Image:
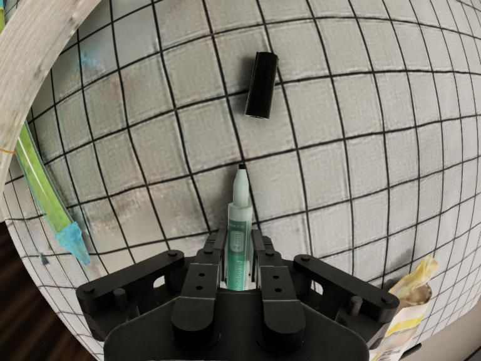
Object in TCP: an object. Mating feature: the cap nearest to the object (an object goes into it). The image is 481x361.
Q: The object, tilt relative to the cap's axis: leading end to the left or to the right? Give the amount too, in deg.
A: left, 8 deg
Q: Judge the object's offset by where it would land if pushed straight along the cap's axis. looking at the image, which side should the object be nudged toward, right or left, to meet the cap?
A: right
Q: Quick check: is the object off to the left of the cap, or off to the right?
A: It's off to the left.
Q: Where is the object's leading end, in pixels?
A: (242, 164)
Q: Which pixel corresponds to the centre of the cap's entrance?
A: (256, 117)
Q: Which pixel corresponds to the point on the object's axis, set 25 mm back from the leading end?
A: (240, 201)
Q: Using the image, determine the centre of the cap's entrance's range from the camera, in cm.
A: 13.9 cm
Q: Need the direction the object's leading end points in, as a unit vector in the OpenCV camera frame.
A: [0.04, -0.99, -0.16]
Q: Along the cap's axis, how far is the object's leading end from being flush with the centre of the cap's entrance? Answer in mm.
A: 31 mm
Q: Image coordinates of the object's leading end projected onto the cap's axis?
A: (248, 165)
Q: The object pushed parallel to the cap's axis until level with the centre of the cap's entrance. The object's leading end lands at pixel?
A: (250, 116)
